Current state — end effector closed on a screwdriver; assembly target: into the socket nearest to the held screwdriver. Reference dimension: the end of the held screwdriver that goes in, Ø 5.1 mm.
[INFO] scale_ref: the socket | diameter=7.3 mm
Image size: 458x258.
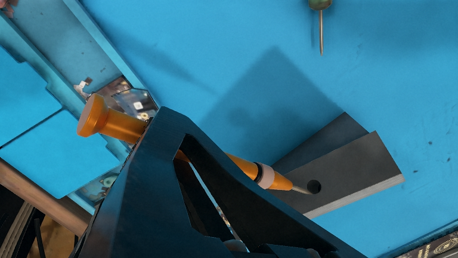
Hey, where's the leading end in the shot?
[311, 193]

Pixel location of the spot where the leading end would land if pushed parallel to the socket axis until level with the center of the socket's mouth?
[312, 194]

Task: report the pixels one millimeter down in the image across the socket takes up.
2.0

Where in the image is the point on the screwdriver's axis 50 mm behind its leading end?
[239, 168]

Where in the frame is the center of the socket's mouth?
[313, 186]

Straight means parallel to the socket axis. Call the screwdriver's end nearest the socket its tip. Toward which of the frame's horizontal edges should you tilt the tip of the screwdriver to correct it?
Toward the top edge

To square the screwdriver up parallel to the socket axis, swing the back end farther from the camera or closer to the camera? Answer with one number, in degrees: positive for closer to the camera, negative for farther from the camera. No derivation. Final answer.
+19

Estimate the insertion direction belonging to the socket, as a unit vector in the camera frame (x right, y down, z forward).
[0.53, 0.23, 0.81]

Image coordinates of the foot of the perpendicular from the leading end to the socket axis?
[312, 186]

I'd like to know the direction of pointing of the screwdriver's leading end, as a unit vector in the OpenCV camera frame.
[0.75, 0.34, 0.57]
